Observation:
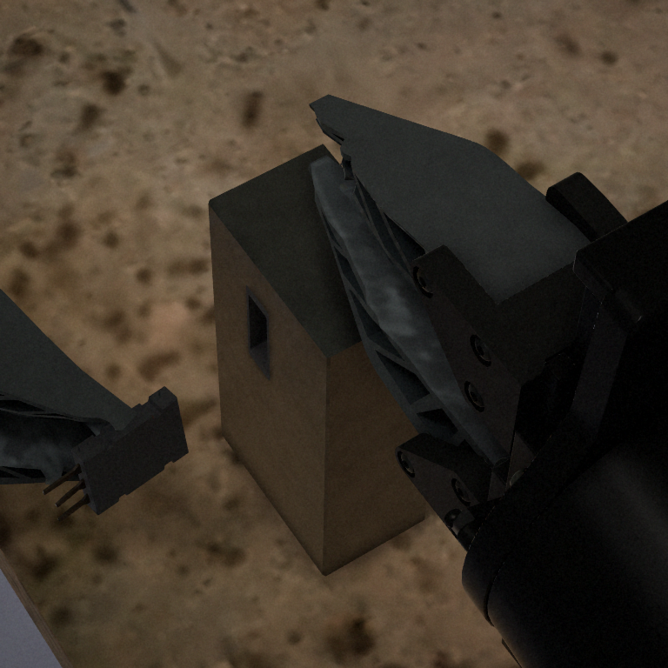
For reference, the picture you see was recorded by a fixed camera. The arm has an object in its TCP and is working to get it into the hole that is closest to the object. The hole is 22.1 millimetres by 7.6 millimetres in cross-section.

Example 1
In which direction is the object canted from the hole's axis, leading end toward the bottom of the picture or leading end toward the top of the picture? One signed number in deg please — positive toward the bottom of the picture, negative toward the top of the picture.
-6
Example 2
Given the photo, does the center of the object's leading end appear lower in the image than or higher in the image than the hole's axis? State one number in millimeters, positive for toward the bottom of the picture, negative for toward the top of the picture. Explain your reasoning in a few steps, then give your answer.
Leading end at (177, 419), hole at (258, 333)
Gap along the axis ≈ 25.2 mm
Pushed straight in, it lands at (273, 368)
Its miss has a component of 37.8 px toward the bottom of the picture
Scale that way ≈ 4.43 px/mm
Offset = 37.8 / 4.43 = 8.5 mm
So: 8.5
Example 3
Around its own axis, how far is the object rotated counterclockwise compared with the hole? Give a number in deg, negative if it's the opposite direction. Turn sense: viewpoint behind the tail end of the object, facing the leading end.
9
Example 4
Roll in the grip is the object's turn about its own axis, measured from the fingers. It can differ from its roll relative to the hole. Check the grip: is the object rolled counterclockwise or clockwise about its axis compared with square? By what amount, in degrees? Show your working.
Across its leading end, its midline runs from (170, 413) to (183, 425)
Square in the fingers, that would run from (170, 412) to (184, 427)
So it's rolled about 12° counterclockwise
So: 12° counterclockwise
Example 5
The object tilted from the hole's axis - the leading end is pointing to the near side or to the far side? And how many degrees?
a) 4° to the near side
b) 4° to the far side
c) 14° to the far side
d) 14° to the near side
b
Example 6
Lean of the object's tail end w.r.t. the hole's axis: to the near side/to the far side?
near side
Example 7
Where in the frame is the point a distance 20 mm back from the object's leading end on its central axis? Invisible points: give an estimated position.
(104, 469)
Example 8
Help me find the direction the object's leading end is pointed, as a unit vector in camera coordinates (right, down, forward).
[0.76, -0.53, 0.38]
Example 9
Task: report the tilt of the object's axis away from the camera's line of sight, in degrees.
72
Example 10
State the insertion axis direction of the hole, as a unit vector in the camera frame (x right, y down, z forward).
[0.84, -0.44, 0.31]
